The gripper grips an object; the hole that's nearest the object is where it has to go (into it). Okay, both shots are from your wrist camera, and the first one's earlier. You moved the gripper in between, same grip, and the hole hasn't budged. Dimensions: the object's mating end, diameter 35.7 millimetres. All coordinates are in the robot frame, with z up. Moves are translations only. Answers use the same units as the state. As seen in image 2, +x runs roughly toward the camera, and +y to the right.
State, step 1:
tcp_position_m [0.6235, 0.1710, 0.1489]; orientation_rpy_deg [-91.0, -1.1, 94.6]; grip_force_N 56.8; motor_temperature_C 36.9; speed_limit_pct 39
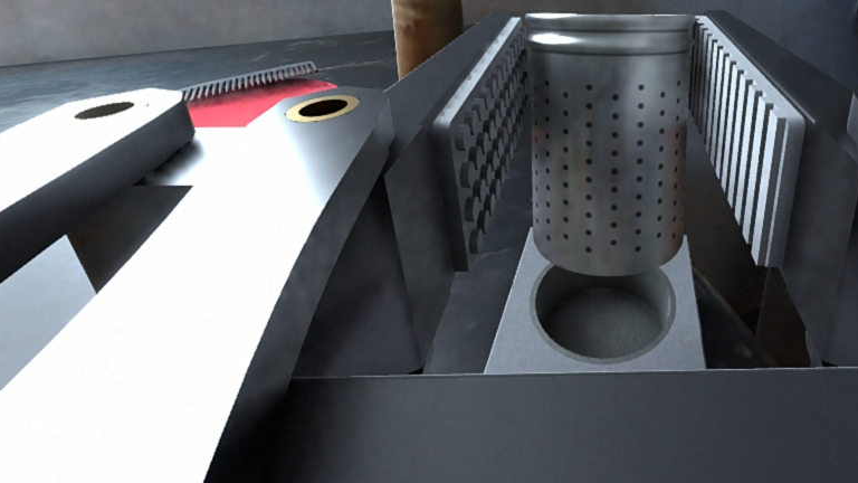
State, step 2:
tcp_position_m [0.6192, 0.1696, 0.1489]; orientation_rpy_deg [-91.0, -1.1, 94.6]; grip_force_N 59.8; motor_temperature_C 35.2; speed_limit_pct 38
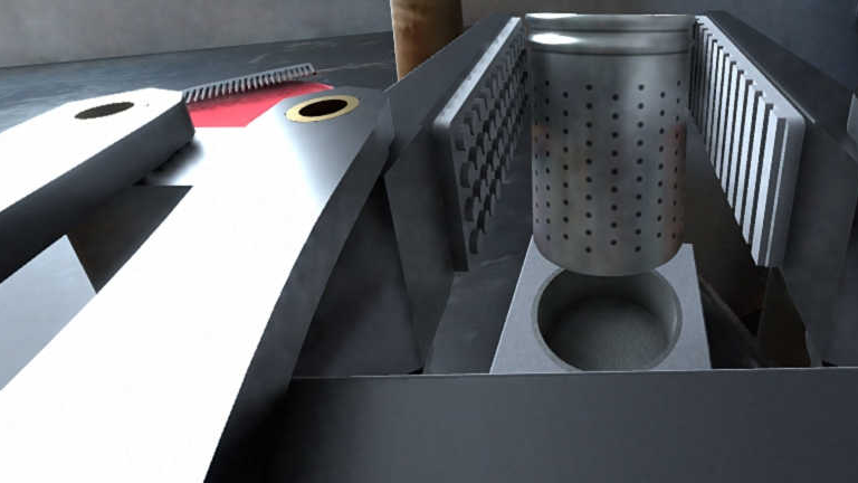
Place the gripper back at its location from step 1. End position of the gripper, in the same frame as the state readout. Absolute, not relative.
[0.6235, 0.1710, 0.1489]
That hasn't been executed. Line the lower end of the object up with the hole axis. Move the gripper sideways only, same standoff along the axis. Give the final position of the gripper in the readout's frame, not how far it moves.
[0.6060, 0.1690, 0.1489]
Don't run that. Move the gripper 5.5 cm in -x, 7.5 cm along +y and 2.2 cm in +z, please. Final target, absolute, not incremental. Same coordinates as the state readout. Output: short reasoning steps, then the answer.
Now at [0.6192, 0.1696, 0.1489]
Move by [-0.0550, 0.0750, 0.0220]
x: 0.6192 - 0.0550 = 0.5642
y: 0.1696 + 0.0750 = 0.2446
z: 0.1489 + 0.0220 = 0.1709
Final answer: [0.5642, 0.2446, 0.1709]
